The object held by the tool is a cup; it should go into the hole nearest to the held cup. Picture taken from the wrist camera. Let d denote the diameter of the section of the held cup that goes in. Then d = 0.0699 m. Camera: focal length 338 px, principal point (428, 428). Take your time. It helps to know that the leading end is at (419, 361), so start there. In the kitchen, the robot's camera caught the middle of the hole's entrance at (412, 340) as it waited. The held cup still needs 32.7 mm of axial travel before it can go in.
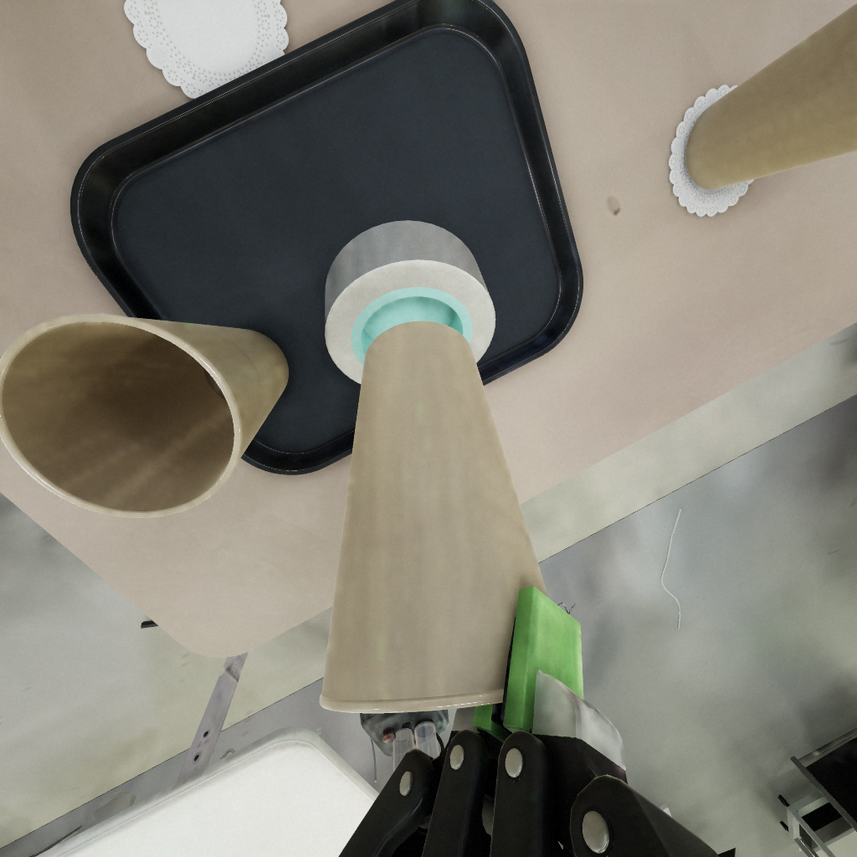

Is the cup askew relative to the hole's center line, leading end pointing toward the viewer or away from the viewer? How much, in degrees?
Away, 1 degree
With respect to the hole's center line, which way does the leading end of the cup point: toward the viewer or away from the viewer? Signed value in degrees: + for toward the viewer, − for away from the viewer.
-1
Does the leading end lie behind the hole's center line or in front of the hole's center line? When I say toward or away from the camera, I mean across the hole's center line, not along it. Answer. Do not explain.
In front
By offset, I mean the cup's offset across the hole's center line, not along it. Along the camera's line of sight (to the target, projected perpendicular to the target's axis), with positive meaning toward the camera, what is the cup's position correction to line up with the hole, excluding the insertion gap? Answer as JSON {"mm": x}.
{"mm": -13.6}
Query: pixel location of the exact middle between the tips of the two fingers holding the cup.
(535, 604)
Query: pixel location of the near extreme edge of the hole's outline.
(404, 297)
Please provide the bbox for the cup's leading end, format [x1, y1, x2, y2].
[366, 319, 470, 394]
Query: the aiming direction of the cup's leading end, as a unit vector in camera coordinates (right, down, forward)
[-0.07, -0.84, 0.54]
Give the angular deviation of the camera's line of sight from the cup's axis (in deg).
46 degrees
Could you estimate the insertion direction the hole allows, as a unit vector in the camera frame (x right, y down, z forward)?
[-0.16, -0.84, 0.52]
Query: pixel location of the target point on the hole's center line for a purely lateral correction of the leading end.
(419, 376)
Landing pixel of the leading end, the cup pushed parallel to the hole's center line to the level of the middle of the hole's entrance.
(412, 325)
